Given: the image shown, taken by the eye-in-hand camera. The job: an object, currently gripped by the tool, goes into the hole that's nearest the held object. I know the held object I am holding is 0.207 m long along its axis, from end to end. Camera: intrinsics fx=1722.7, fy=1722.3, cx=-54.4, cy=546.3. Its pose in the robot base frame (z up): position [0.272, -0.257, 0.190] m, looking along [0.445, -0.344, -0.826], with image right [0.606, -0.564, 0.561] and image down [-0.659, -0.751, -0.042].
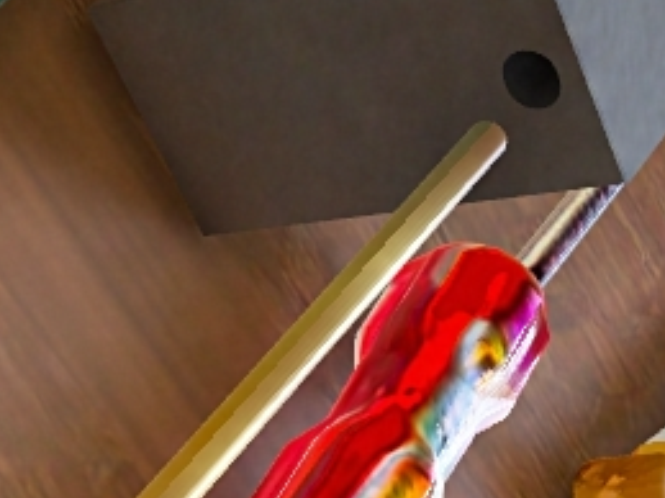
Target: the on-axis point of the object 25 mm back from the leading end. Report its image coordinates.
x=386, y=238

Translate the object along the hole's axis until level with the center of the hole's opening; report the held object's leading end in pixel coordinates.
x=533, y=84

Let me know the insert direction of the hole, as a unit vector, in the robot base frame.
[1.00, 0.00, 0.00]

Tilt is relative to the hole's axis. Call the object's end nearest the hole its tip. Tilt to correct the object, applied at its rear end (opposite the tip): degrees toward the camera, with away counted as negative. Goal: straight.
-7.2°

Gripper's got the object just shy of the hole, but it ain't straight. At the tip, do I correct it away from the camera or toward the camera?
Toward

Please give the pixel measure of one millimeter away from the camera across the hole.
7.0

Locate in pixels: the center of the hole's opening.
x=531, y=80

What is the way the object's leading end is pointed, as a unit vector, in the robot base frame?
[0.99, -0.11, -0.08]

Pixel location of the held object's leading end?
x=489, y=137

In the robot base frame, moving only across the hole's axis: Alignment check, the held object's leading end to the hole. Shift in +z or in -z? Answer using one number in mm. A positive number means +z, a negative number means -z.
0
